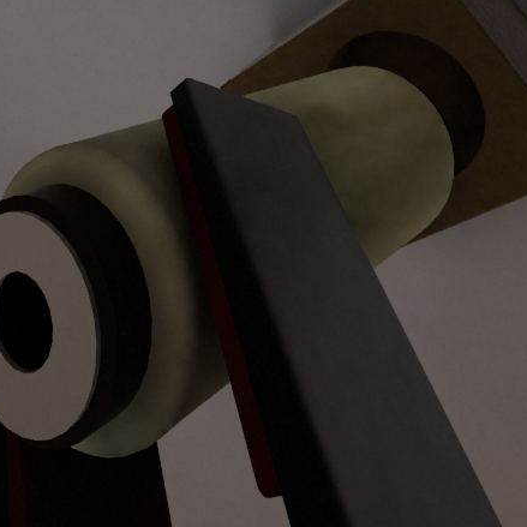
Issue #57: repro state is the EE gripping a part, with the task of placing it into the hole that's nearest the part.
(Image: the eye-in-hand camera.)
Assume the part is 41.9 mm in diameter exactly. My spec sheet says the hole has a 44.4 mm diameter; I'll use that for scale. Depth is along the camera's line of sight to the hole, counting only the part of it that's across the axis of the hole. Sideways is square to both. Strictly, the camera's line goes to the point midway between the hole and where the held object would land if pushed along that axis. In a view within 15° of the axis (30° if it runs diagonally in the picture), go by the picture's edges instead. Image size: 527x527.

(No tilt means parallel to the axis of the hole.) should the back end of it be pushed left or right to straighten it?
right
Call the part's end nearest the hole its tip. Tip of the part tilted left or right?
Right
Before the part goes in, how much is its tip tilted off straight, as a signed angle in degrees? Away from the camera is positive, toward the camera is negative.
+12°
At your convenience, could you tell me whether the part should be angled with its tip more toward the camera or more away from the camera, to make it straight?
Toward
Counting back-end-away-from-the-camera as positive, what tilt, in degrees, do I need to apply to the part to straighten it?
12 degrees
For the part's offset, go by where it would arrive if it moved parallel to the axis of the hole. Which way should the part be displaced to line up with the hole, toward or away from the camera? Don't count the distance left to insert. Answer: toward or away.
toward
